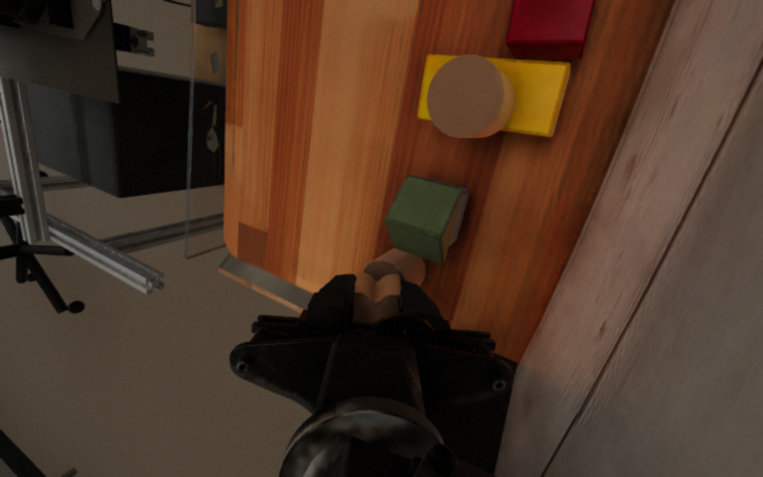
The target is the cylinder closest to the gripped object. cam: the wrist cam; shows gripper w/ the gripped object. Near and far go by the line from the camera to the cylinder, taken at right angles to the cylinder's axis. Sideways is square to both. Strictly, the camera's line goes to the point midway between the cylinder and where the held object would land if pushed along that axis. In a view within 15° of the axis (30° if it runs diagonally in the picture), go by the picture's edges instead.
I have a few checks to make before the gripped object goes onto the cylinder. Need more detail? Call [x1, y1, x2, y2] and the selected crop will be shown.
[330, 220, 440, 330]
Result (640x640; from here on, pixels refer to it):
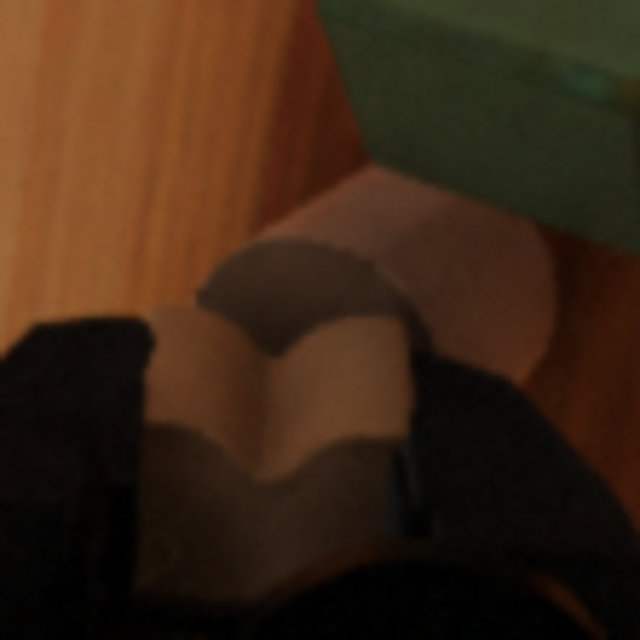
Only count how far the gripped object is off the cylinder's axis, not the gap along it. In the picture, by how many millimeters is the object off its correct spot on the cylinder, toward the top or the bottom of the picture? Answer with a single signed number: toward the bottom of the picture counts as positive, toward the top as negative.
+1 mm
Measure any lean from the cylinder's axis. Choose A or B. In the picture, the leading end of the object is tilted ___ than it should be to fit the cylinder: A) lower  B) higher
B
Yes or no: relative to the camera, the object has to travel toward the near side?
Yes
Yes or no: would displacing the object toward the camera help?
Yes
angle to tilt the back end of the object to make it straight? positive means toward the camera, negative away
-19°
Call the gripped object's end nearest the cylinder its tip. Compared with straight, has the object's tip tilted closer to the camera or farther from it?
Farther from the camera.
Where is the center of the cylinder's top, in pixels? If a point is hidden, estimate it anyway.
[310, 377]
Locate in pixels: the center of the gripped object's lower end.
[268, 429]
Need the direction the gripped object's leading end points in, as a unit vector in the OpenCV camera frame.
[0.00, -0.29, 0.96]
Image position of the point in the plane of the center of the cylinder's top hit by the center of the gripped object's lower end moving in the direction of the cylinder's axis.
[304, 400]
